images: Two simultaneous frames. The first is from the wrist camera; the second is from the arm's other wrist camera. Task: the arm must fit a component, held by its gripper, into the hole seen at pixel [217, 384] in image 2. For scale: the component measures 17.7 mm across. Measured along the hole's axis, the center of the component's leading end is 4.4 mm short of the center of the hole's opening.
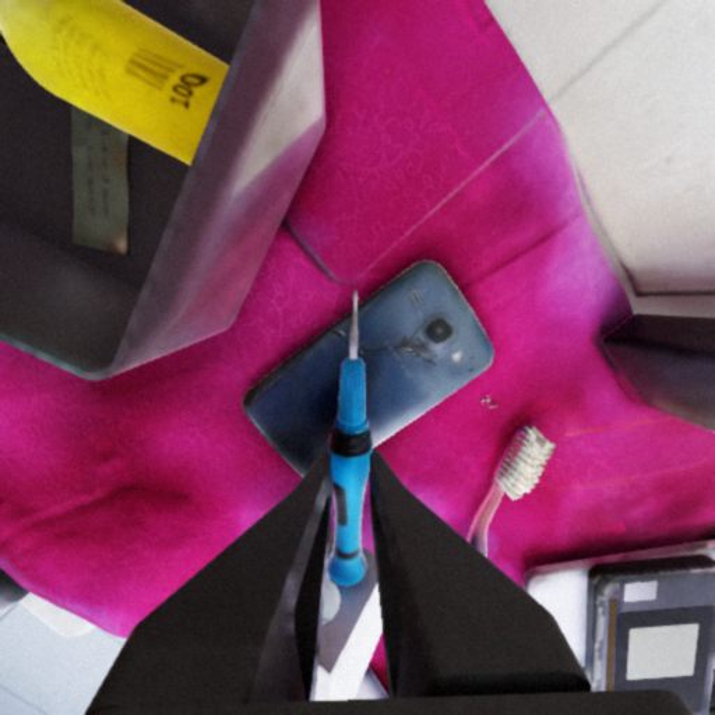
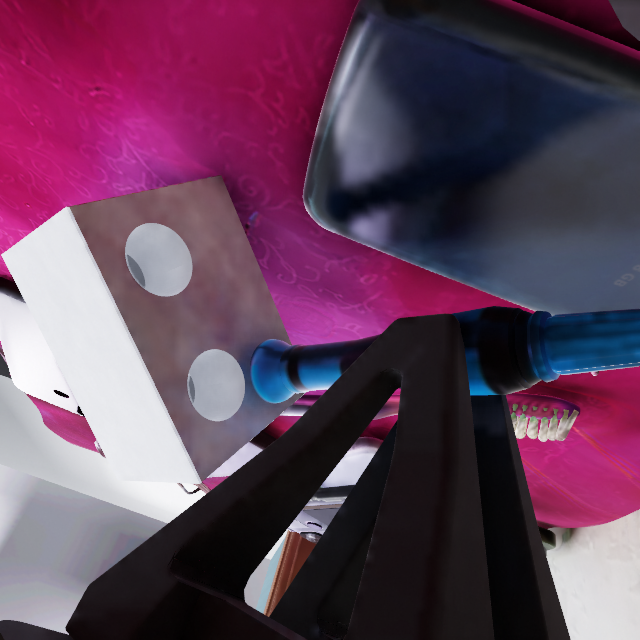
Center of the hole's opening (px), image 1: (317, 600)
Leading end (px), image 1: (346, 566)
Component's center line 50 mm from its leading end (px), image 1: (349, 472)
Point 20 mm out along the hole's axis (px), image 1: (317, 560)
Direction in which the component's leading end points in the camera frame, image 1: [-0.03, 0.96, 0.28]
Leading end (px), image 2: (272, 371)
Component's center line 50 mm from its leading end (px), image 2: (435, 356)
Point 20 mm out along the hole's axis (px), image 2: (272, 376)
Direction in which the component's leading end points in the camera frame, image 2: [-0.75, 0.13, 0.65]
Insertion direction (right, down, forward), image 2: [-0.76, 0.18, 0.62]
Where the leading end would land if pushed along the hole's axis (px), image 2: (261, 372)
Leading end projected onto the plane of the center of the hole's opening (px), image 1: (346, 574)
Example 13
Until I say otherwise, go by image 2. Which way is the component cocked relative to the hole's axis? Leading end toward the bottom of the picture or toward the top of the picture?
Up
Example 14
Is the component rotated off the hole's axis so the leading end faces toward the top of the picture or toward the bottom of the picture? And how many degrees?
Up, 3°
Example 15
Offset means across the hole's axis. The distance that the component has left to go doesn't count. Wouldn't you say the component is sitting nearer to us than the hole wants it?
No
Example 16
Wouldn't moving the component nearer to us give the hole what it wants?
Yes
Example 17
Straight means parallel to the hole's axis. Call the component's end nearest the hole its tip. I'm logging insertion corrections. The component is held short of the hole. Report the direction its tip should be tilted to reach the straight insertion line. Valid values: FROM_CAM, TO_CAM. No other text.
TO_CAM
